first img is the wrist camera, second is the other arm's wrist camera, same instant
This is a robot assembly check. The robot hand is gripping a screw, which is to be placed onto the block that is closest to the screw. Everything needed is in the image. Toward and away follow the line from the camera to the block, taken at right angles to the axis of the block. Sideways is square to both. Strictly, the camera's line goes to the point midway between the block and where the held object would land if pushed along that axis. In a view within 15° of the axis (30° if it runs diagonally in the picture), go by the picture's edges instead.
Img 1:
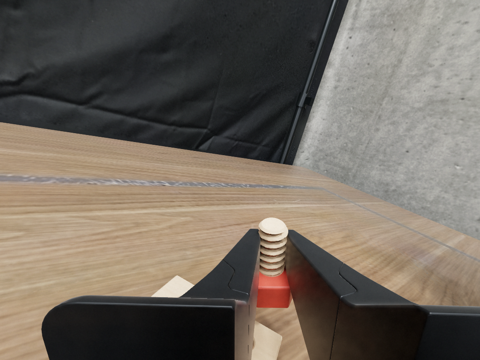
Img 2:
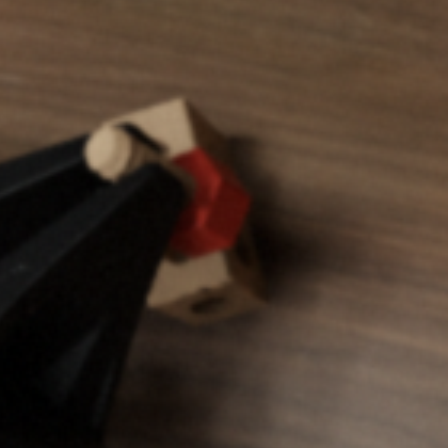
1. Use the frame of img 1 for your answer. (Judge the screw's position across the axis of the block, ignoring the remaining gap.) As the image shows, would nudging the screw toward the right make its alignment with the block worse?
Yes
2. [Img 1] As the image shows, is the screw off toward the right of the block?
Yes
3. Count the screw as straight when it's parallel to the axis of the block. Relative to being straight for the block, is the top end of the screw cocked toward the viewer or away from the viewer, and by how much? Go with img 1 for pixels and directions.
Toward the viewer, 12°
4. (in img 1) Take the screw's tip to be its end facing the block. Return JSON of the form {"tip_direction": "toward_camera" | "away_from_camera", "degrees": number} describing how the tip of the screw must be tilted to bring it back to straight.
{"tip_direction": "toward_camera", "degrees": 12}
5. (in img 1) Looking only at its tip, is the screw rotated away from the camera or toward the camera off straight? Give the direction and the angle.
Away from the camera, 12°
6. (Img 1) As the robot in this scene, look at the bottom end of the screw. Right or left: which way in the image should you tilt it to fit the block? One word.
left
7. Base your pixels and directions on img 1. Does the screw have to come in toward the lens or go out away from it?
in
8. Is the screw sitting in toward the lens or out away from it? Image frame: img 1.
out
